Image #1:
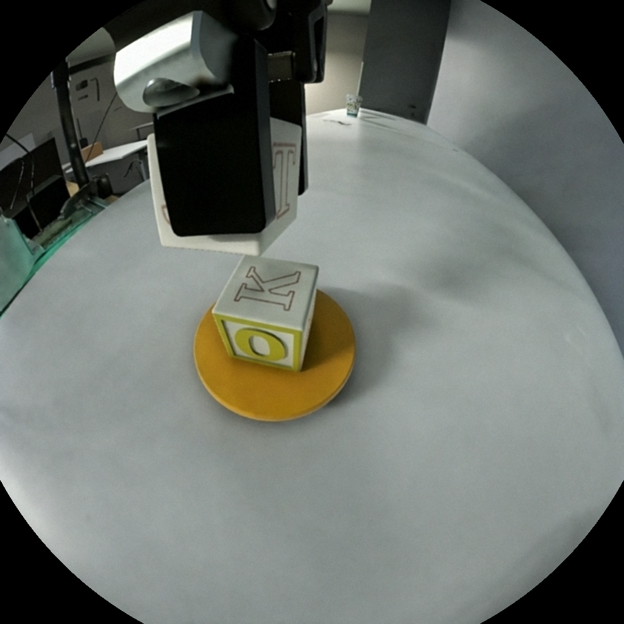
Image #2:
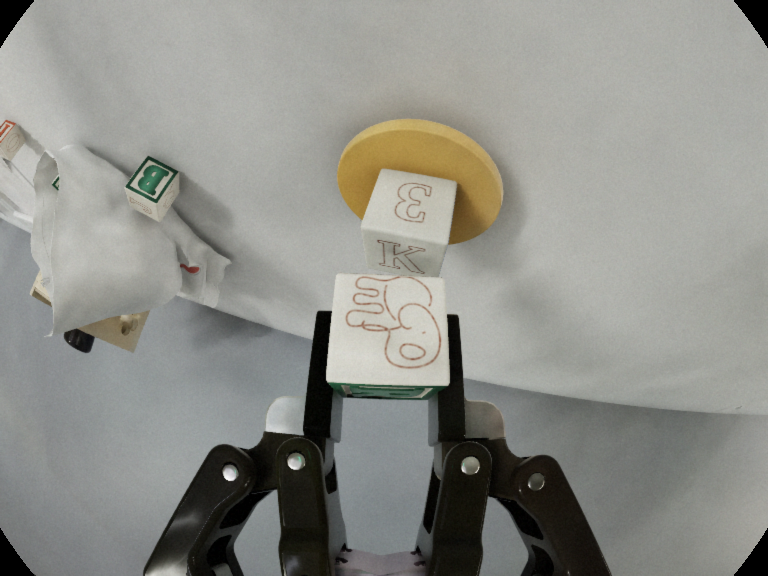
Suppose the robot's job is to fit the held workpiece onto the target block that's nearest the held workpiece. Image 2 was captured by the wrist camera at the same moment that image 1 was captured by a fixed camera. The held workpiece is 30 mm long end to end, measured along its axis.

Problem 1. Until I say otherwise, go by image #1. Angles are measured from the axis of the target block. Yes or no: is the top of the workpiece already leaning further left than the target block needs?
no

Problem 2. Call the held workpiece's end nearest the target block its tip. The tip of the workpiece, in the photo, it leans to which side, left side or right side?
left

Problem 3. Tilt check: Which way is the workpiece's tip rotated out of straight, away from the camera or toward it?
The tip is rotated 12.2° toward the camera.

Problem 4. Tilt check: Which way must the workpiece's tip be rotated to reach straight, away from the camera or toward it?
The tip must be rotated 12.2° away from the camera.

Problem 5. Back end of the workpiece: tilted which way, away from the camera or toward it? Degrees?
Away from the camera, 12.2°

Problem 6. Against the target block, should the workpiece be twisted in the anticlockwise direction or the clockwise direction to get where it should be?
anticlockwise

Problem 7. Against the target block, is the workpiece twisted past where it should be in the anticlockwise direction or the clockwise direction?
clockwise

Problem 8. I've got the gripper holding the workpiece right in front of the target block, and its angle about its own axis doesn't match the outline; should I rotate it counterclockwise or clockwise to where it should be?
Rotate it 3.1° counterclockwise.

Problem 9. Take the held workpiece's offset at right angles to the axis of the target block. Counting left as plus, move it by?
-9.1 mm

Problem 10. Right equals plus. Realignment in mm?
9.1 mm

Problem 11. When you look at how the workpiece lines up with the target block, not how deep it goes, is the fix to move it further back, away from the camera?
No

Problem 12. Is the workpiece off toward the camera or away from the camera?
away from the camera

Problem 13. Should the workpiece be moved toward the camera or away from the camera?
toward the camera
